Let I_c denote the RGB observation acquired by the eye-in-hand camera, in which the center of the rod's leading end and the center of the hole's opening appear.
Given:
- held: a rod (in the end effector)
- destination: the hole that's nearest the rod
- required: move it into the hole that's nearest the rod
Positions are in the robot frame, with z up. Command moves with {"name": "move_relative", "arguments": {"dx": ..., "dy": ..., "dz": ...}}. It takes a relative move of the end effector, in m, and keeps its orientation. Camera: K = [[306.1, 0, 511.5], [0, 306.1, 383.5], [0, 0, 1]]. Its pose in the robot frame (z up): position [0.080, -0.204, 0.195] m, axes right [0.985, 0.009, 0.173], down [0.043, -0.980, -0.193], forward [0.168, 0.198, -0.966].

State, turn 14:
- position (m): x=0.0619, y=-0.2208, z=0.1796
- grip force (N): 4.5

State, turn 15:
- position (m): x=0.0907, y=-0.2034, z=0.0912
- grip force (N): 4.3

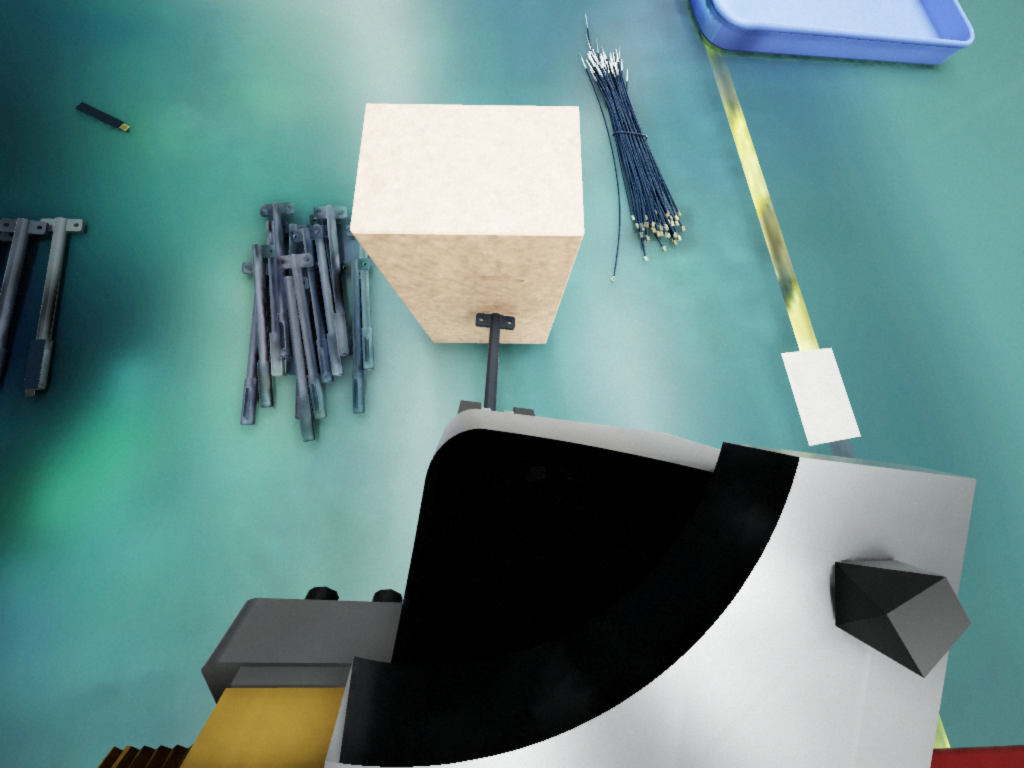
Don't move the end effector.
{"name": "move_relative", "arguments": {"dx": 0.0000, "dy": 0.0000, "dz": 0.0000}}
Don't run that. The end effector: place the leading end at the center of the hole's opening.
{"name": "move_relative", "arguments": {"dx": 0.0027, "dy": 0.0022, "dz": -0.0017}}
